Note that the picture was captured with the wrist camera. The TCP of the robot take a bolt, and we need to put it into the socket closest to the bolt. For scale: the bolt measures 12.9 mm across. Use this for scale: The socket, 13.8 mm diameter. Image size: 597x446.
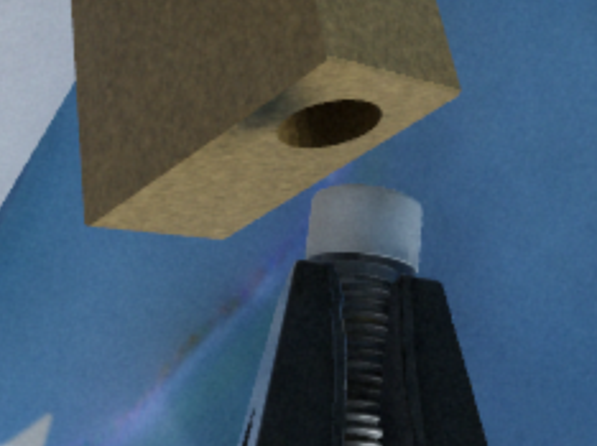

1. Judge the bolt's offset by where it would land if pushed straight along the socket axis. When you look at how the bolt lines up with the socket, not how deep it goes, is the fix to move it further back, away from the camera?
Yes
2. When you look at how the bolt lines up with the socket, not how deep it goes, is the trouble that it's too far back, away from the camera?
No
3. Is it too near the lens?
Yes
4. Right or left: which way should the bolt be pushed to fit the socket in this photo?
It should be pushed to the left.
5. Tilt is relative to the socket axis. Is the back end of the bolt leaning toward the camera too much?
No
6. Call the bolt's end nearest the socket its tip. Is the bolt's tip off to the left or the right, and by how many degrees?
The right, 17°
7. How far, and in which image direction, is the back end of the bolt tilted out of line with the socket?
17° to the left
